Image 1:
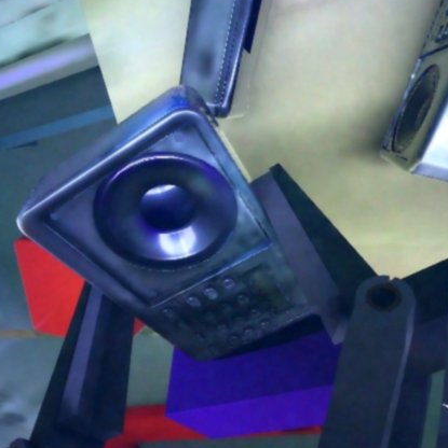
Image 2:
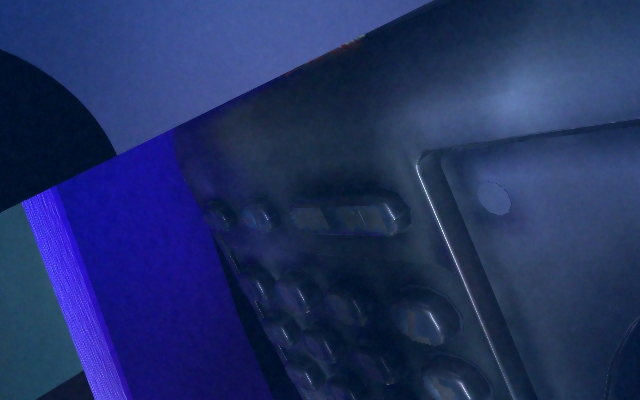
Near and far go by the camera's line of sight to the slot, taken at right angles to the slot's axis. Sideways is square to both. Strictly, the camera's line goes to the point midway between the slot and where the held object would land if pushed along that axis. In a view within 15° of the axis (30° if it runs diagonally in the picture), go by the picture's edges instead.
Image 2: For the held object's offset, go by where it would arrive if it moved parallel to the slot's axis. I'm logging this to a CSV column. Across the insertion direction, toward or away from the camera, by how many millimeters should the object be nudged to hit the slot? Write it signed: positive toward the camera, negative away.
-4.0
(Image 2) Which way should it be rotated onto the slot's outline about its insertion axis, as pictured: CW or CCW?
CW
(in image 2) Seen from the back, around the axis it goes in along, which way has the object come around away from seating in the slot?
Counterclockwise
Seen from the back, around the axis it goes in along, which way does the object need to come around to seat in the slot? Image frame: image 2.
Clockwise
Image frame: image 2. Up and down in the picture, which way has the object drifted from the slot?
Down
